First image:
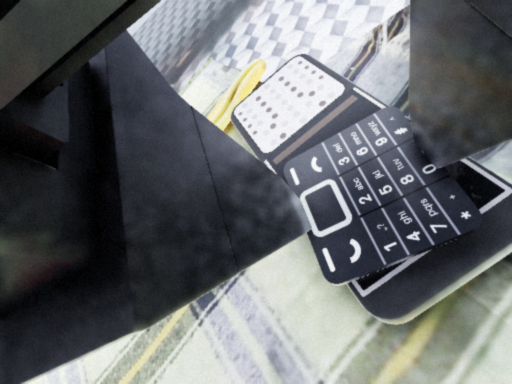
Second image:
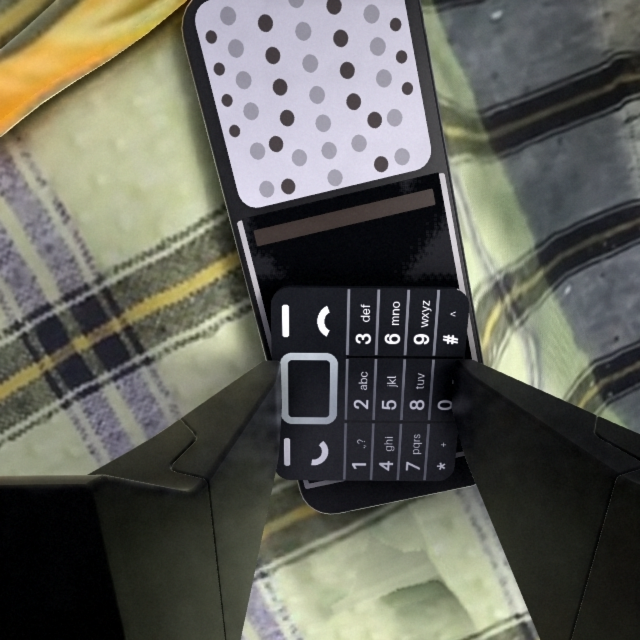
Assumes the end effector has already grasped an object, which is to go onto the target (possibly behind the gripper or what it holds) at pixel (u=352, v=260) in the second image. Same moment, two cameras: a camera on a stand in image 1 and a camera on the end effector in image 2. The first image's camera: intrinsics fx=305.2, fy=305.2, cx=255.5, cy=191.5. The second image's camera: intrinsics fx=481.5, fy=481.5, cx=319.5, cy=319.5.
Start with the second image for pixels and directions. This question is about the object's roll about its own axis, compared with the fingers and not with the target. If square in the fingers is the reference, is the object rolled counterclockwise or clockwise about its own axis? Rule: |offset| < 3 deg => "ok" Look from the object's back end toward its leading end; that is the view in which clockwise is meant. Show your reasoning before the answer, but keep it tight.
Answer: Across its leading end, its midline runs from [273, 384] to [458, 385]
Square in the fingers, that would run from [273, 385] to [458, 384]
So it's rolled about 1° clockwise
=> ok
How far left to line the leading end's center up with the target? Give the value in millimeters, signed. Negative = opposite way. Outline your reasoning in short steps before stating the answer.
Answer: Leading end at [365, 385], target at [352, 260]
Gap along the axis ≈ 2.9 mm
Pushed straight on, it lands at [364, 381]
Its miss has a component of 14.4 px right
Scale that way ≈ 4.39 px/mm
Offset = 14.4 / 4.39 = 3.3 mm
=> 3.3
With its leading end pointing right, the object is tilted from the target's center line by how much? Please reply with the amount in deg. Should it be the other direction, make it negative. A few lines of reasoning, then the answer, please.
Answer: Leading end at [365, 385]
10 mm back along its center line: [370, 404]
If it were straight, that would be at [370, 400]
The difference has a component of 0.4 px right
At about 4.84 px/mm, that's 0.4 / 4.84 = 0.1 mm
Its back end leans asin(0.1 / 10) = 1° that way, so its leading end points left
=> -1
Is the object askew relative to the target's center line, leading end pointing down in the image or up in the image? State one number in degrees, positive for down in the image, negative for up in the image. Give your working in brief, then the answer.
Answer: Leading end at [365, 385]
10 mm back along its center line: [370, 404]
If it were straight, that would be at [370, 400]
The difference has a component of 3.8 px down in the image
At about 4.6 px/mm, that's 3.8 / 4.6 = 0.8 mm
Its back end leans asin(0.8 / 10) = 5° that way, so its leading end points up in the image
=> -5
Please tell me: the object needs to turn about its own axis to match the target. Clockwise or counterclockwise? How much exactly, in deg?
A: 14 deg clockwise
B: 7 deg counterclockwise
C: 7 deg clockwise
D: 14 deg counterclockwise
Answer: D
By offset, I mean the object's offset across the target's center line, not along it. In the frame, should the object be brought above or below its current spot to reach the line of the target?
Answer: Above
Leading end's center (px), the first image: [365, 191]
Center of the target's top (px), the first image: [326, 143]
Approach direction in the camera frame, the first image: [0.51, 0.47, 0.73]
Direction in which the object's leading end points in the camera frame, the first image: [0.48, 0.41, 0.78]
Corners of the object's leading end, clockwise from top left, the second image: [271, 284], [467, 286], [450, 474], [275, 473]
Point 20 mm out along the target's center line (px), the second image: [358, 268]
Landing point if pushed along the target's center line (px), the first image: [367, 196]
